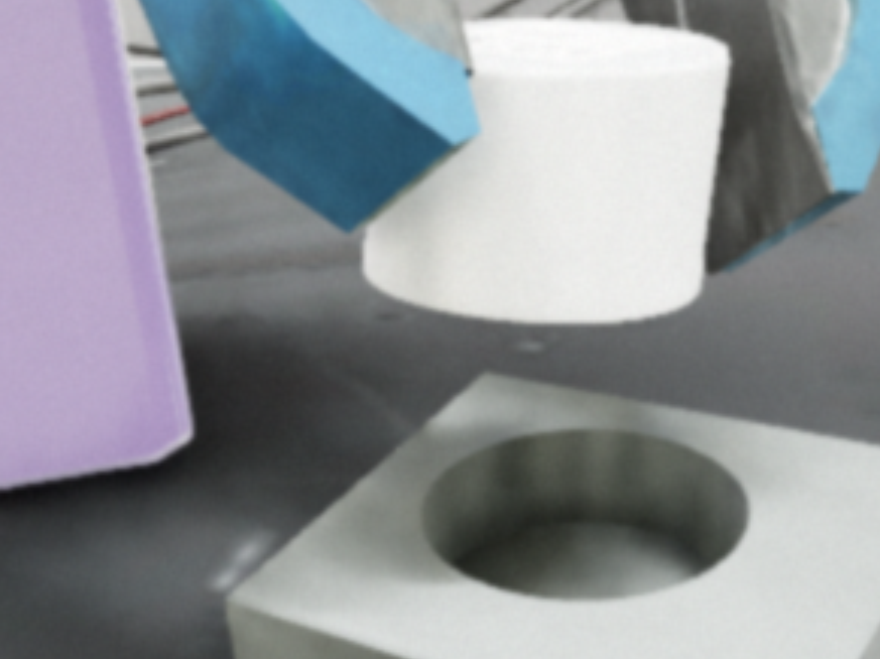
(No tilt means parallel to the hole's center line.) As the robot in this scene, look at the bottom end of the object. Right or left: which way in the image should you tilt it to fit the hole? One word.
right

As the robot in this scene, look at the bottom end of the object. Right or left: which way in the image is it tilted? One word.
left

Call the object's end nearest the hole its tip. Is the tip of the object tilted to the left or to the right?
The tip is tilted to the left.

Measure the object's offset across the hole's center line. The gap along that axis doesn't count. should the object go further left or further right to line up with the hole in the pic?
further right

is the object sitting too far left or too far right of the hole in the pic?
too far left

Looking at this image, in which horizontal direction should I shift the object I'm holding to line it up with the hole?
To the right.

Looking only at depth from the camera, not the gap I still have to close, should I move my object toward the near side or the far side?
Toward the near side.

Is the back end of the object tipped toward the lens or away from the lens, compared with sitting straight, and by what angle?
Away from the lens, 7°

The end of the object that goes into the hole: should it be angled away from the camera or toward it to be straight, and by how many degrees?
Away from the camera, 7°
